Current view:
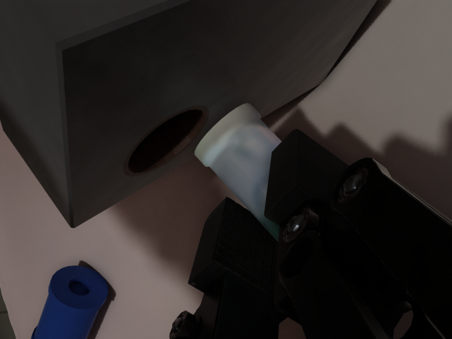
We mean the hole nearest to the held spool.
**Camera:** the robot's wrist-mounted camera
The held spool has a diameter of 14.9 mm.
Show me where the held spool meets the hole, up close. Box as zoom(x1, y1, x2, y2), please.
zoom(60, 0, 300, 240)
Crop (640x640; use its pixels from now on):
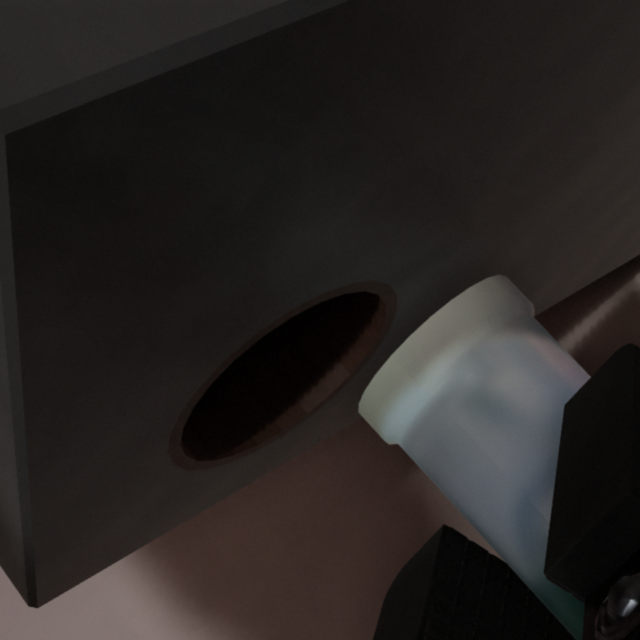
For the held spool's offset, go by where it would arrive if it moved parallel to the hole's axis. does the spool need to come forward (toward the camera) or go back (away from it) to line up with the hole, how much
forward, 6.9 mm
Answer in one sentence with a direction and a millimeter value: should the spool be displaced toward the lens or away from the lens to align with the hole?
It should be displaced 6.9 mm toward the lens.
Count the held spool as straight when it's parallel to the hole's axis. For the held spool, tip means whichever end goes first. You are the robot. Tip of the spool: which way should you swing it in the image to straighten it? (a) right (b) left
a
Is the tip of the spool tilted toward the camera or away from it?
toward
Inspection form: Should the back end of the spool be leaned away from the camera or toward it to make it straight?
The back end should be leaned 4.1° toward the camera.
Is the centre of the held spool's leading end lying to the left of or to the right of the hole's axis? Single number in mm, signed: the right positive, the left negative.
+9.7
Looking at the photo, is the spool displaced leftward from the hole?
No
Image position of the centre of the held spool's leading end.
[433, 346]
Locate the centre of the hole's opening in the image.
[286, 379]
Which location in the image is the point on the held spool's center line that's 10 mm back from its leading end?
[524, 443]
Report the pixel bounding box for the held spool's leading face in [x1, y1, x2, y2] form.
[358, 274, 507, 415]
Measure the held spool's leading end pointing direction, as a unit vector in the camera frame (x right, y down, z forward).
[-0.67, -0.73, 0.16]
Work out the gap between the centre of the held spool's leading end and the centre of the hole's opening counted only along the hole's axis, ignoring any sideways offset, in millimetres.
2.8
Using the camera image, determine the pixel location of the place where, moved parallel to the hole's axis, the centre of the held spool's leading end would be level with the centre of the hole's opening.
[410, 319]
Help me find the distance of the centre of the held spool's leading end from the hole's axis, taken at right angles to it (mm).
11.9
